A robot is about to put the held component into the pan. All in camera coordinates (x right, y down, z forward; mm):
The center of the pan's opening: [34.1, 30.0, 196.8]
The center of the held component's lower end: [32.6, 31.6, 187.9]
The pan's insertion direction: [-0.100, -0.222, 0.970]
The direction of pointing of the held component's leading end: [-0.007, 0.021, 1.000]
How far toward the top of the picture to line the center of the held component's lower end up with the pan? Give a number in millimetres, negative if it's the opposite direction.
-0.4
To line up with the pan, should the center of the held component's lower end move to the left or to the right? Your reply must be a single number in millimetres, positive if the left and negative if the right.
-2.5
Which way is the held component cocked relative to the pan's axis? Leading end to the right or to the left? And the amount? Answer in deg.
5.2° right
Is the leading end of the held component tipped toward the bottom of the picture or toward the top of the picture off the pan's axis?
Down
